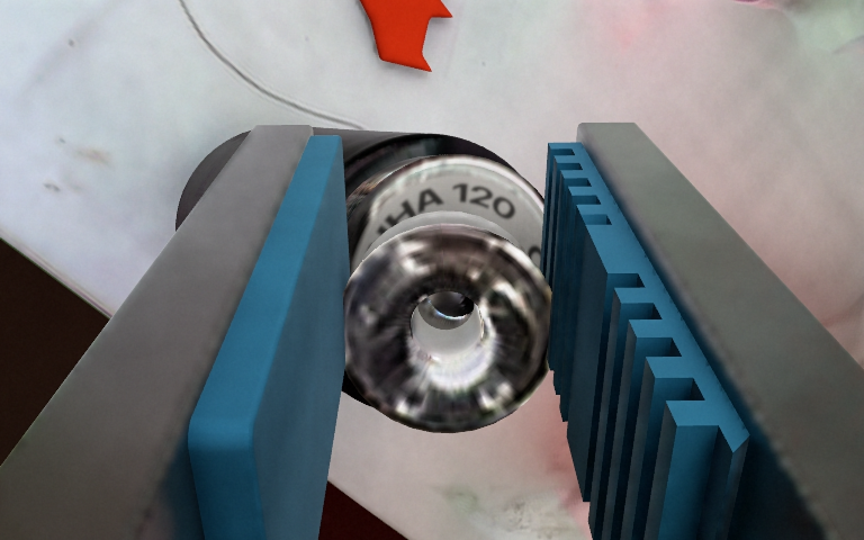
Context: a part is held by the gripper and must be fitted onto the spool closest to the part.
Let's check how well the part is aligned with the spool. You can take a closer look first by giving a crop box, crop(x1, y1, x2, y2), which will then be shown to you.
crop(80, 50, 570, 540)
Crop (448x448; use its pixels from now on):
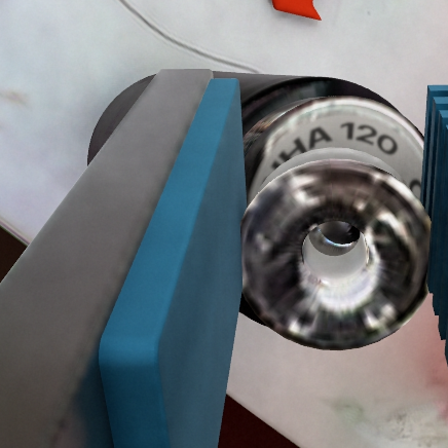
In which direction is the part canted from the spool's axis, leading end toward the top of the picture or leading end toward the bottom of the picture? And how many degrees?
up, 16°
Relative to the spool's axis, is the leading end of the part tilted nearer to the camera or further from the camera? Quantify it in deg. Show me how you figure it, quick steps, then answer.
Leading end at [334, 231]
10 mm back along its center line: [335, 259]
If it were straight, that would be at [370, 245]
The difference has a component of 24.6 px nearer to the camera
At about 8.24 px/mm, that's 24.6 / 8.24 = 3.0 mm
Its back end leans asin(3.0 / 10) = 17° that way, so its leading end points further from the camera
Answer: further, 17°
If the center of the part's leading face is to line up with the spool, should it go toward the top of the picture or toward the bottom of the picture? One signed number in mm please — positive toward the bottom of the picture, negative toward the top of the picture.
-2.4
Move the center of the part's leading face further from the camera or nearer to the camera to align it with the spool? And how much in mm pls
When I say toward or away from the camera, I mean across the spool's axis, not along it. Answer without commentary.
further, 4.3 mm
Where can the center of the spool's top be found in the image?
[344, 215]
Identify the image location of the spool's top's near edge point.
[235, 176]
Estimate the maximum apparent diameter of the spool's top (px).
237 px
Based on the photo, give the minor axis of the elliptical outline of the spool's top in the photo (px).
215 px
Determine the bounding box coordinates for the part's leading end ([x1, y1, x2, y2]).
[247, 146, 420, 311]
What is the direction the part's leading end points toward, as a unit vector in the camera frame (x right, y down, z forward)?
[0.00, -0.27, 0.96]
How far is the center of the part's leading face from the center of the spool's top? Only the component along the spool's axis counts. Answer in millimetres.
7.8 mm
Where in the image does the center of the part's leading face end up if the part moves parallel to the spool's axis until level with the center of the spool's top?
[310, 222]
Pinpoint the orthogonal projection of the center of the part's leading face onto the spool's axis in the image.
[370, 223]
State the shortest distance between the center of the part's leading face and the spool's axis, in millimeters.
4.9 mm
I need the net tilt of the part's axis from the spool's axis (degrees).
24°
